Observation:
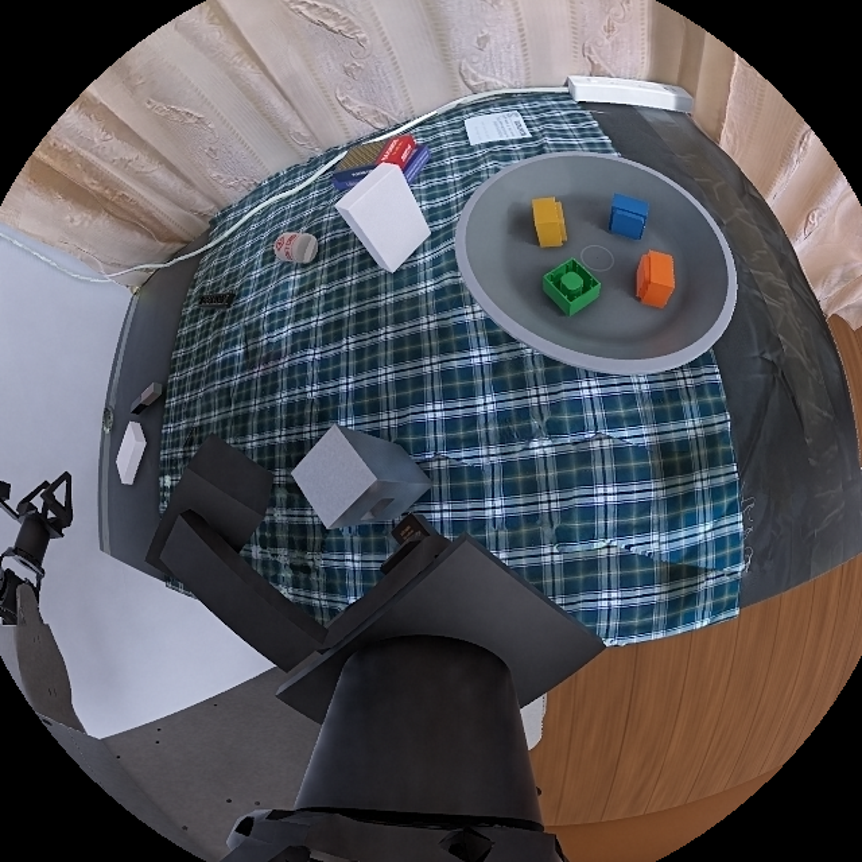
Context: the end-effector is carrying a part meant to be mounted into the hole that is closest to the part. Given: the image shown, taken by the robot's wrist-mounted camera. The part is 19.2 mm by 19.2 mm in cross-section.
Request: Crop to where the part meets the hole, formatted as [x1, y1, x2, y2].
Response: [310, 450, 450, 590]
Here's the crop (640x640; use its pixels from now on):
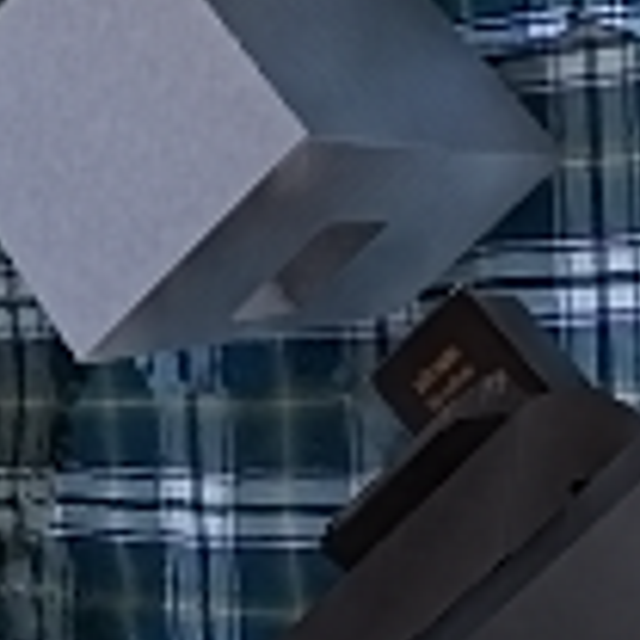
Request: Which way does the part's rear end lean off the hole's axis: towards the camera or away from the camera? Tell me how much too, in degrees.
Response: 9° towards
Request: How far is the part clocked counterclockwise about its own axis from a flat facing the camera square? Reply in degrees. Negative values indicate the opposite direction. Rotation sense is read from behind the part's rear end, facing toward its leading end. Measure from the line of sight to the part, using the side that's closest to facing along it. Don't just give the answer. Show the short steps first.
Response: Across its leading end, its midline runs from (392, 377) to (485, 284)
Square to the camera, that would run from (383, 374) to (492, 289)
So it's rolled about 20° counterclockwise
Final answer: +20
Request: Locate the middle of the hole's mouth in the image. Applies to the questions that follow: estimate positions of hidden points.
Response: (310, 270)
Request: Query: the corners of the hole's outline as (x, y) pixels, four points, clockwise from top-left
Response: (225, 322), (327, 223), (391, 221), (295, 312)
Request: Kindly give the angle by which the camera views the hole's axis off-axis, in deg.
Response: 75
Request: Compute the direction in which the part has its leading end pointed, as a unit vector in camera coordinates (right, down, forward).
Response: [-0.62, -0.63, 0.47]
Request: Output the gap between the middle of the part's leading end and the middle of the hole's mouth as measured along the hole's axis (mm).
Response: 16.4
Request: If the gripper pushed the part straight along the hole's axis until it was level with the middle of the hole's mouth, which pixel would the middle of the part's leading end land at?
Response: (364, 240)
